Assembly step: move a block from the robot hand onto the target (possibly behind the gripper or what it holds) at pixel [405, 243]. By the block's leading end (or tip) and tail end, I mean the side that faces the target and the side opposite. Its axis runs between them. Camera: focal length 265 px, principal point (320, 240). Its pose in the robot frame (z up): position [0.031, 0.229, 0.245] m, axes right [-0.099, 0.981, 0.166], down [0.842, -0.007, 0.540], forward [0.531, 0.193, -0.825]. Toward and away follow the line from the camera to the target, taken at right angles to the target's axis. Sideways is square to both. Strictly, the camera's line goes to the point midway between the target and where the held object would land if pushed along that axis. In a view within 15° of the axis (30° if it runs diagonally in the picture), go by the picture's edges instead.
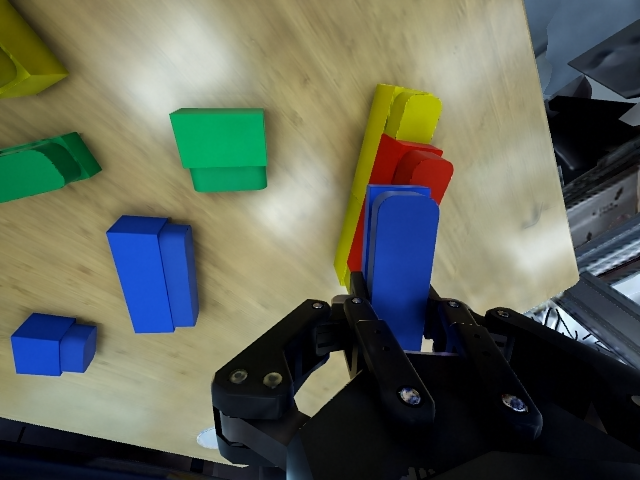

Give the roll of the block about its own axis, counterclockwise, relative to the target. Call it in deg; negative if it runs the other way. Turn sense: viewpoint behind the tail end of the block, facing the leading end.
8
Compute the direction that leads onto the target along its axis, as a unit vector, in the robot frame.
[0.00, 0.00, -1.00]
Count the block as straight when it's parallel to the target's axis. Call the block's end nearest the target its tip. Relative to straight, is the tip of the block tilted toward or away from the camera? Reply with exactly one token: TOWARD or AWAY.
AWAY
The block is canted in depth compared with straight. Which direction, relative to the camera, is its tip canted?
Away from the camera
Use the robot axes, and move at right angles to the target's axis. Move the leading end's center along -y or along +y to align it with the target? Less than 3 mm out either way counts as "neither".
+y
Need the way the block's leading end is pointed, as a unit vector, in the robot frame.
[0.28, 0.26, -0.93]
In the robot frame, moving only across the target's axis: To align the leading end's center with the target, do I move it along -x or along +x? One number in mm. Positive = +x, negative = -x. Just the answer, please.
-12.9
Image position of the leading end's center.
(384, 284)
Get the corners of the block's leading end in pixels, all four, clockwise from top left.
(366, 184), (420, 185), (399, 367), (355, 364)
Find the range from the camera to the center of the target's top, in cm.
20.4 cm
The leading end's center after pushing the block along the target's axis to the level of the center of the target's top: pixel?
(370, 258)
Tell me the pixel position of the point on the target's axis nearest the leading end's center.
(424, 267)
